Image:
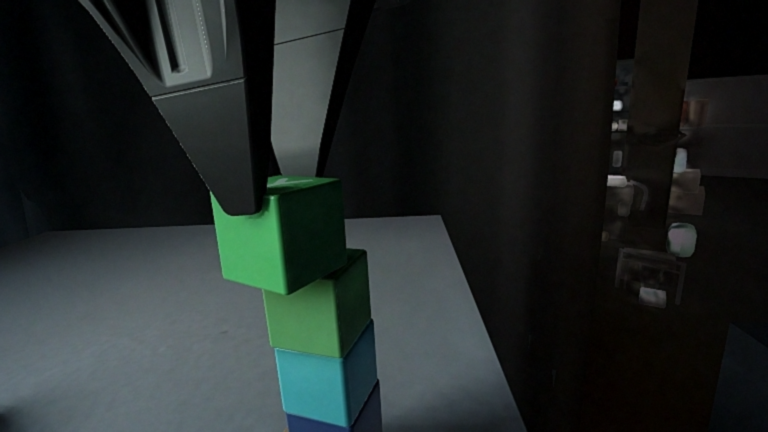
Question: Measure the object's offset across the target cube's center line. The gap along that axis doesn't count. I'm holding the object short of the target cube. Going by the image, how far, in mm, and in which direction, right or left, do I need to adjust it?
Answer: 10.0 mm, right
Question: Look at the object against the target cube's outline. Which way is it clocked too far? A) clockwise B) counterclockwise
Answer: A
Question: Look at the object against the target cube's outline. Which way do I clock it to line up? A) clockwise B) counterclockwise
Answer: B
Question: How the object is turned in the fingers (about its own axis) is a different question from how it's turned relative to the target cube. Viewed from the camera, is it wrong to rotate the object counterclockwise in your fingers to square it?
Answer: No
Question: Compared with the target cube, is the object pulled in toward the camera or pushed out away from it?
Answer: Pulled in
